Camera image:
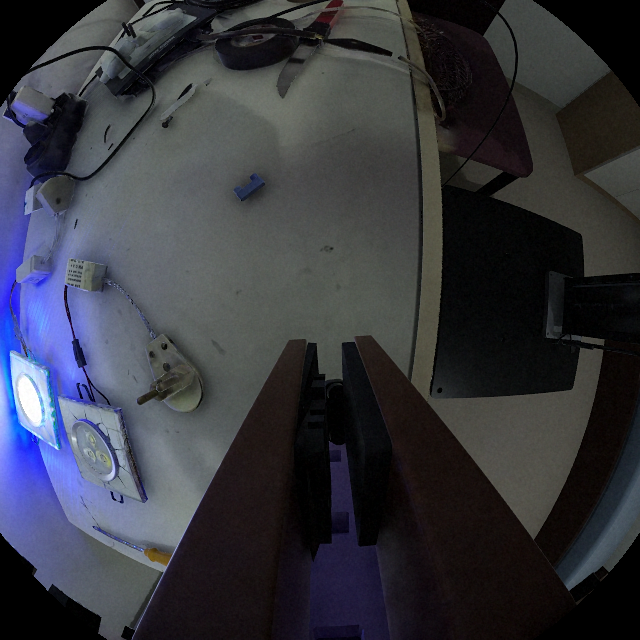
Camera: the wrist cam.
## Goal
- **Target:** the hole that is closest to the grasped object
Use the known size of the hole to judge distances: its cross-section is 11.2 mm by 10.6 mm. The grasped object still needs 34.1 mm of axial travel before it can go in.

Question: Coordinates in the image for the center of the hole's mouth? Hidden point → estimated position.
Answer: [332, 522]
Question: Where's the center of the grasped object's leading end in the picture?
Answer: [337, 441]
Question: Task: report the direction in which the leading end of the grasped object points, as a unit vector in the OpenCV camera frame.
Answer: [0.05, 1.00, 0.06]
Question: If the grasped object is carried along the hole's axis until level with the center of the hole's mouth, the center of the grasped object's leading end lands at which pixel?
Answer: [340, 526]
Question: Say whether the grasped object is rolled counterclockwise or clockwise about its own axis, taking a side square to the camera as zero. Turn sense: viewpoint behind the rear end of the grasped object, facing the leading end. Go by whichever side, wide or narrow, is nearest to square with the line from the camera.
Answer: counterclockwise
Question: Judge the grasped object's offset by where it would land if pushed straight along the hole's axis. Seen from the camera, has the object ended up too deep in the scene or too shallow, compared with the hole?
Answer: Too shallow
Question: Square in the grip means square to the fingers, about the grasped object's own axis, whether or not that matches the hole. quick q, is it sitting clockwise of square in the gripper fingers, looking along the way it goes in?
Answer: no
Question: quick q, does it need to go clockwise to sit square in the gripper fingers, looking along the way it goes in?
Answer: yes
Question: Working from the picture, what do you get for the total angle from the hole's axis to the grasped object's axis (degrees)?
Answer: 1°
